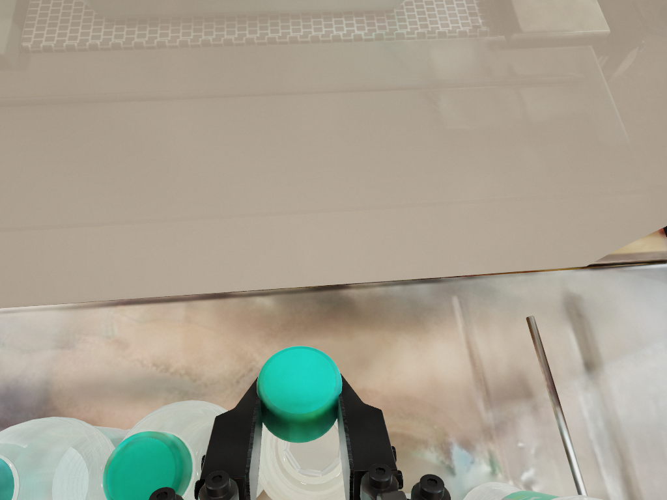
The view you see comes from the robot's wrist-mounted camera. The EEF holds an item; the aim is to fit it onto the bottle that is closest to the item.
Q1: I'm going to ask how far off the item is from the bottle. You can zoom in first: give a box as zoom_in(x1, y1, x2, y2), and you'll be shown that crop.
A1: zoom_in(190, 300, 390, 500)
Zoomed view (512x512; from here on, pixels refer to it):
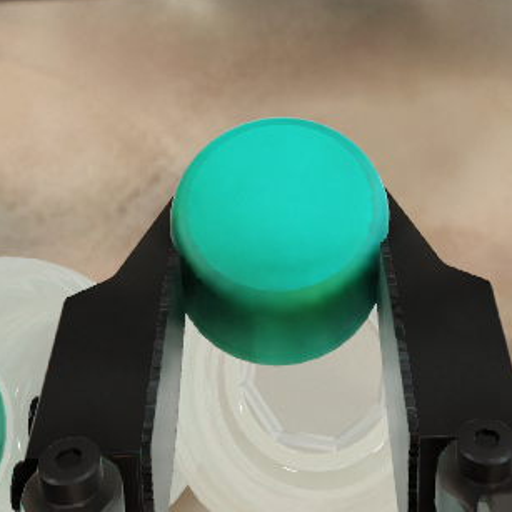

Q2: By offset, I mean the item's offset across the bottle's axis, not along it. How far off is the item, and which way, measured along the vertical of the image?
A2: 13.6 mm toward the top

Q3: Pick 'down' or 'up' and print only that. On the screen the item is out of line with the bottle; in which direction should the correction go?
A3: down

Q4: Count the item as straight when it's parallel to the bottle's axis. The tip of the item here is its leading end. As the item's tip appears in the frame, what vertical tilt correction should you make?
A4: Tip tilted up
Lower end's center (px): [280, 264]
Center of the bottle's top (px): [318, 364]
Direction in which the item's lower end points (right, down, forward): [-0.05, 0.71, 0.71]
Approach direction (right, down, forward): [-0.04, 0.39, 0.92]

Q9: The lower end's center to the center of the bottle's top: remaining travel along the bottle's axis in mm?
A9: Can't tell exactly when looking along the axis: about 0 to 19 mm. A look from the side would settle it.
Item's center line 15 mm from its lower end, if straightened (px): [277, 254]
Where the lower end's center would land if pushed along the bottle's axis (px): [283, 273]
